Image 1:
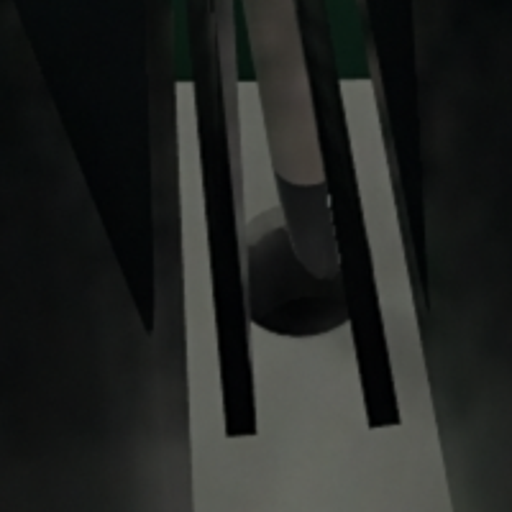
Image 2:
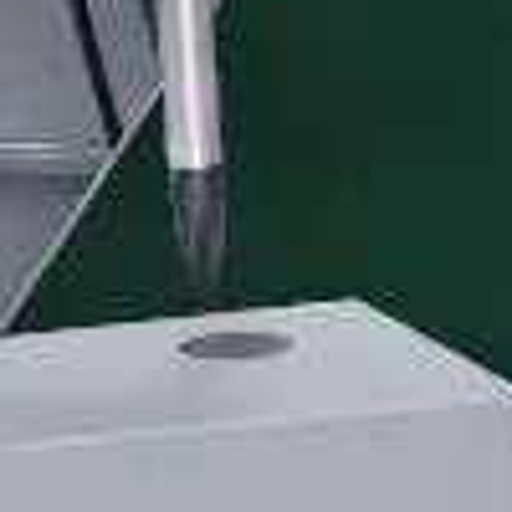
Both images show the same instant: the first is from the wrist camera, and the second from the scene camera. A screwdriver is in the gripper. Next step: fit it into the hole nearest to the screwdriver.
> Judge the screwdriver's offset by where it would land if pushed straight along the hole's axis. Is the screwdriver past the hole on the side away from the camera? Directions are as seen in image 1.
No
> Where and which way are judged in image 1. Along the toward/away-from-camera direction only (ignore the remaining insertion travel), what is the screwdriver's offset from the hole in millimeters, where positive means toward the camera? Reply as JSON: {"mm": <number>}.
{"mm": 3.4}
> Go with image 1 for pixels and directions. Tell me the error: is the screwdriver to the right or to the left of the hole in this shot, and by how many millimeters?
To the right, 1.8 millimeters
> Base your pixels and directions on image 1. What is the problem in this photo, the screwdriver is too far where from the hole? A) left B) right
B
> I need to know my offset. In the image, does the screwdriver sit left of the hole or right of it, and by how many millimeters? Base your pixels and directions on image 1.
Right of it, 1.8 mm
